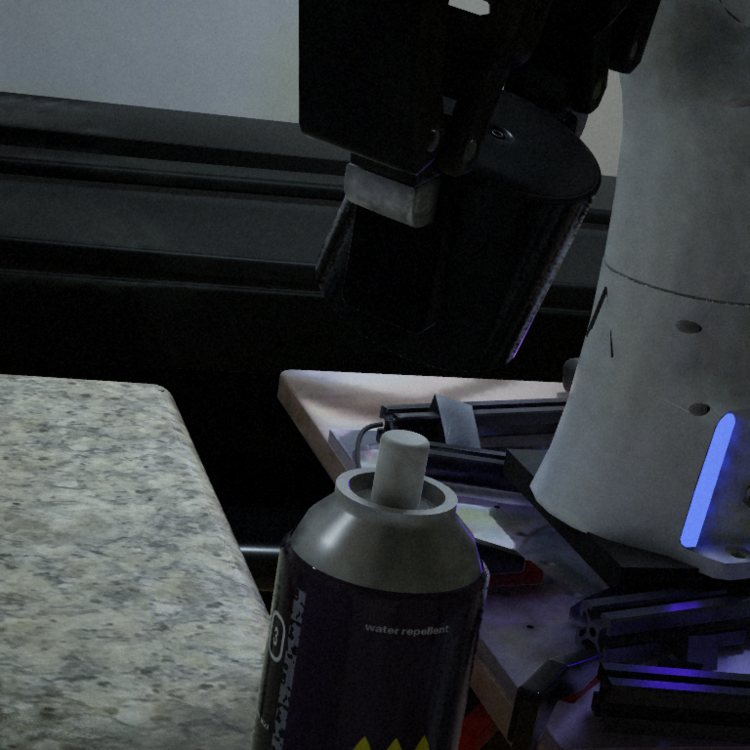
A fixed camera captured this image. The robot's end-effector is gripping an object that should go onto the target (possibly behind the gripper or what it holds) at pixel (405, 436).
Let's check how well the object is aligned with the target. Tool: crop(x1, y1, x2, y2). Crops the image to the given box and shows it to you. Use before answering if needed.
crop(190, 80, 650, 540)
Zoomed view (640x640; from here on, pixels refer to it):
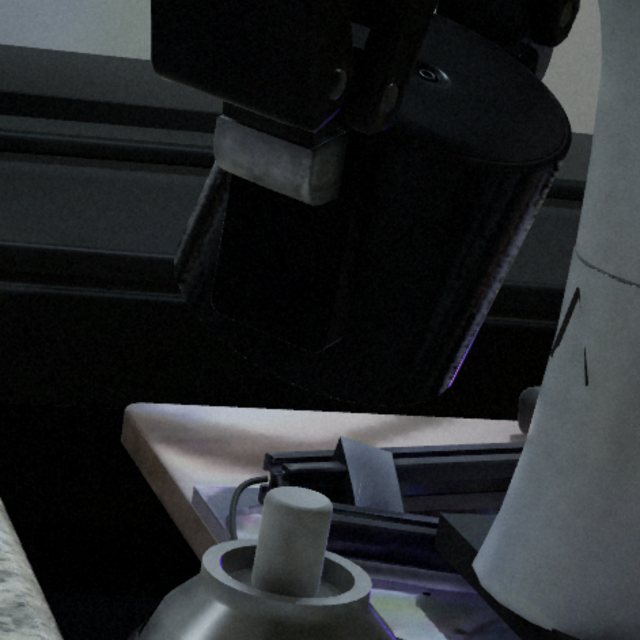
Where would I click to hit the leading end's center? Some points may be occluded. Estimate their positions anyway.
(317, 309)
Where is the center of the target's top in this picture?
(299, 496)
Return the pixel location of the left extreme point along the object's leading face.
(174, 253)
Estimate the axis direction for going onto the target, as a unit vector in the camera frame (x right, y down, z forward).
[-0.15, 0.94, 0.30]
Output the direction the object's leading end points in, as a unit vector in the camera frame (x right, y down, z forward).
[-0.36, 0.77, 0.53]
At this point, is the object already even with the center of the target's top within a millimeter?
no
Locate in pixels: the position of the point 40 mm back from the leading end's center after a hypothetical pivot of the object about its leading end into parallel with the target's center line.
(356, 78)
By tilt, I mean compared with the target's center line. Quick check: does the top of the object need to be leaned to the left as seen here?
Yes.
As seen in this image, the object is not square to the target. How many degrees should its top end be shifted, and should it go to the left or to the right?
14 degrees, to the left
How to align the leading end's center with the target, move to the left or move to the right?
right
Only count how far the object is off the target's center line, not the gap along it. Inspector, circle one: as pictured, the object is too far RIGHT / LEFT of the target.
Left
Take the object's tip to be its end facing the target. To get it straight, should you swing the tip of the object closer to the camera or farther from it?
closer
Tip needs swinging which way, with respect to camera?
Toward the camera.
